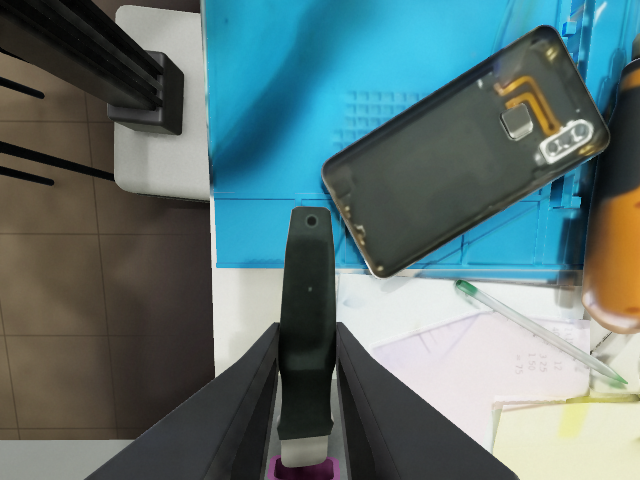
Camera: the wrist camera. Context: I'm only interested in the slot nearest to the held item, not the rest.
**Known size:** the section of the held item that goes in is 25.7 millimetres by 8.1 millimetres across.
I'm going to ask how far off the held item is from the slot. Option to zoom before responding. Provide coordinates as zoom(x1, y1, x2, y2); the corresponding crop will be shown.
zoom(170, 250, 400, 480)
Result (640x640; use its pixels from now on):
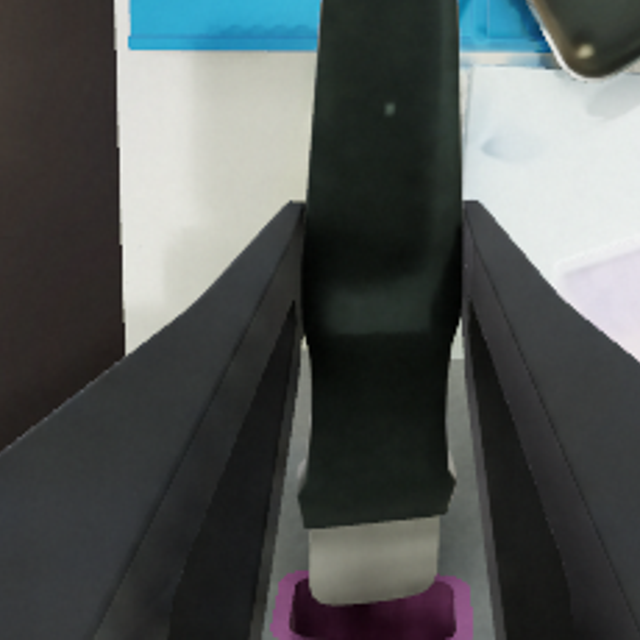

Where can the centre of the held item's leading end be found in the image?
x=373, y=600

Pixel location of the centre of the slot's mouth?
x=373, y=607

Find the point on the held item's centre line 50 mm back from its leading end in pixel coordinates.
x=381, y=320

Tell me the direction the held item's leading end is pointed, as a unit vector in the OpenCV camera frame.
[-0.03, 0.99, 0.10]

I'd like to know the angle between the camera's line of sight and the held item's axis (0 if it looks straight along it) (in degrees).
41°

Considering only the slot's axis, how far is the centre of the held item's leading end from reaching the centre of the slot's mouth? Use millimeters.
2 mm

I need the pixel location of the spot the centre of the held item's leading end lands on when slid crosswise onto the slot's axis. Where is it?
x=374, y=598

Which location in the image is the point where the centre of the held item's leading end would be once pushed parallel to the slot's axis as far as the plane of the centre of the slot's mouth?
x=373, y=610

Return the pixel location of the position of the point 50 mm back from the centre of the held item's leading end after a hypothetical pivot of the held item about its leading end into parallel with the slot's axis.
x=384, y=322

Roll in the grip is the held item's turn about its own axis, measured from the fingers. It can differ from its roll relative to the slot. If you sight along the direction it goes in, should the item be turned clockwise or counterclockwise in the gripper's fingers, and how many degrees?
Clockwise, 6 degrees

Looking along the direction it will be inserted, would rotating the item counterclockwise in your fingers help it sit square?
No

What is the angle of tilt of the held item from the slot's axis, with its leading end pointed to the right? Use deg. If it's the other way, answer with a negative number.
1

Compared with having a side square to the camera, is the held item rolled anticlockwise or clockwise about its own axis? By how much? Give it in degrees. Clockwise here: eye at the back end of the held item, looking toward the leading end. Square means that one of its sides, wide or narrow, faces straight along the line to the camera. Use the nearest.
anticlockwise, 6°

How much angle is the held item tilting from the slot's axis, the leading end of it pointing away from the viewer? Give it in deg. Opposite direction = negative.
-1

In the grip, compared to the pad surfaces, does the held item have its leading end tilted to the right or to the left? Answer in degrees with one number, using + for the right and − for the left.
-1

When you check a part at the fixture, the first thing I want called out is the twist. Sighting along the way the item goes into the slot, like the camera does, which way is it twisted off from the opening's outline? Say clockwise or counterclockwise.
counterclockwise
